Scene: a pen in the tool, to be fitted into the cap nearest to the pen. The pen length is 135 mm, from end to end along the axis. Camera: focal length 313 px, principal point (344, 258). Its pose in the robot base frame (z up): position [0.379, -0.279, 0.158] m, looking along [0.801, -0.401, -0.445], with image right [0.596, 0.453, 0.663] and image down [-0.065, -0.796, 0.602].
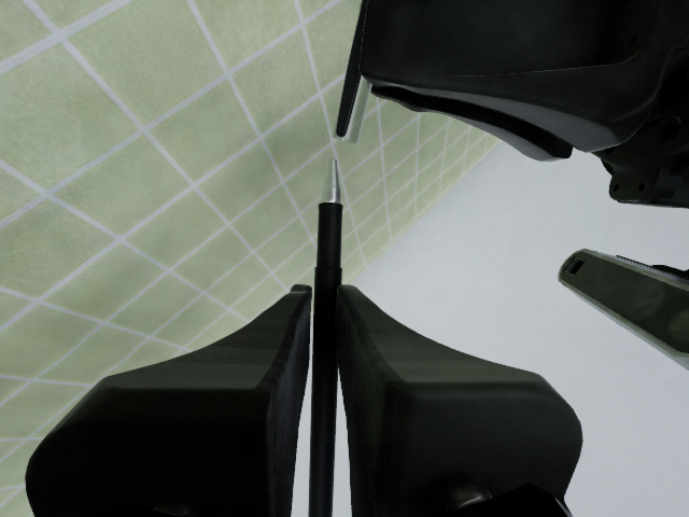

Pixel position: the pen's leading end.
(332, 159)
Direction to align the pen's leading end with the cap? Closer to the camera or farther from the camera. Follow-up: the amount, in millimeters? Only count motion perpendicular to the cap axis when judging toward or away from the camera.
Hard to tell from this view: probably between 6.0 mm closer and 10.0 mm farther. I'd look again from closer, or from another side.
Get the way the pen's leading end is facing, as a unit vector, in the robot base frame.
[0.09, 0.81, -0.58]
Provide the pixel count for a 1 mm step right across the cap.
2.8
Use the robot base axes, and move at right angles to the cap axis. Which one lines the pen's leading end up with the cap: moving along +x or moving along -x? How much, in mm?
+x, 6.1 mm
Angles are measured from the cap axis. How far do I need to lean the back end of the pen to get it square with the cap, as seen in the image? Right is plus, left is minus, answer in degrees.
-10.6°
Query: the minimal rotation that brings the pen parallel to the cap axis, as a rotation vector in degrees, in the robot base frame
[18, 2, 5]
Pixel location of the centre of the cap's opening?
(344, 140)
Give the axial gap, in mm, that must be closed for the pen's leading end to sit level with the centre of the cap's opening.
7.6 mm
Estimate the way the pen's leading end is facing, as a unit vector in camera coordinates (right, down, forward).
[0.03, -1.00, 0.01]
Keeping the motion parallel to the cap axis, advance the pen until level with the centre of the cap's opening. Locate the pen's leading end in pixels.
(337, 136)
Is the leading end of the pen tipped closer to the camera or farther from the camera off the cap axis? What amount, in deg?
farther, 16.0 degrees
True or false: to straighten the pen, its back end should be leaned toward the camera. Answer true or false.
false
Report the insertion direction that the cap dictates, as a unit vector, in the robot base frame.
[0.00, 0.95, -0.30]
